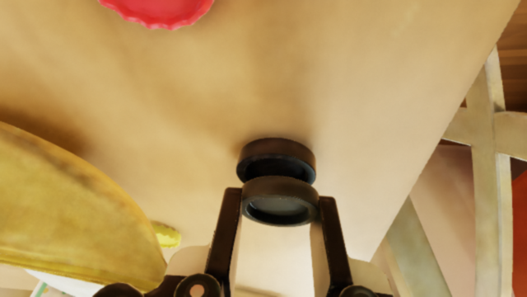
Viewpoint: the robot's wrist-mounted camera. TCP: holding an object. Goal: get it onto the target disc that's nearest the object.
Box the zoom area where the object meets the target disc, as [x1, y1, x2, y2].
[180, 110, 360, 290]
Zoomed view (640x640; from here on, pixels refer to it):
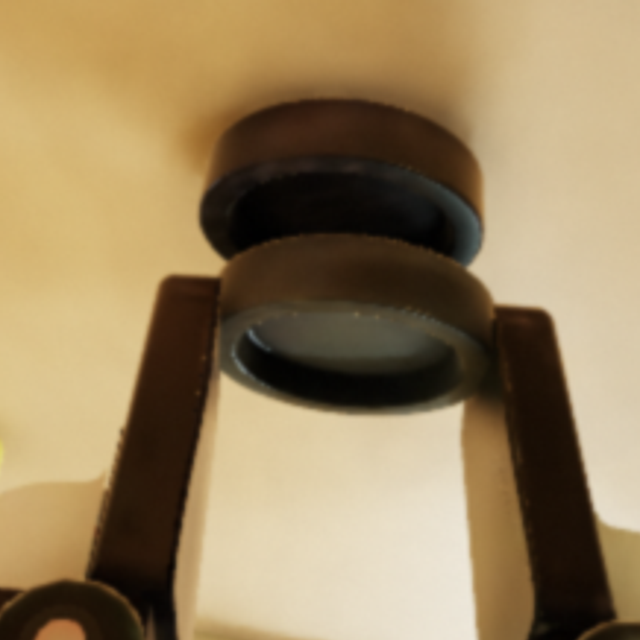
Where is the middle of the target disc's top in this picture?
(339, 235)
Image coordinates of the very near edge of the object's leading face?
(359, 233)
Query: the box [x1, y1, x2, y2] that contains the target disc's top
[197, 153, 483, 301]
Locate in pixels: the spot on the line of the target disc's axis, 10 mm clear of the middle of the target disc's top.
(332, 317)
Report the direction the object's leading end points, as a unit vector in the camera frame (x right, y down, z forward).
[0.11, -0.82, 0.57]
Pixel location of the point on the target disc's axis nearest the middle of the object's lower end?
(336, 273)
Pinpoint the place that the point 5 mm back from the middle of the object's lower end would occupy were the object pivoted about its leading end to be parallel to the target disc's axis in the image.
(350, 343)
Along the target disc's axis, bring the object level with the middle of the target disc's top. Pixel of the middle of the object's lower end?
(356, 265)
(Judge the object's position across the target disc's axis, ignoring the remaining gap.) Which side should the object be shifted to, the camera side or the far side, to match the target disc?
The camera side, 6.4 mm.
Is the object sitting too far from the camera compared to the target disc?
Yes
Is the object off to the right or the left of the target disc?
It's off to the right.
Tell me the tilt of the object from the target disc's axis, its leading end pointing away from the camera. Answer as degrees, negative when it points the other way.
-1
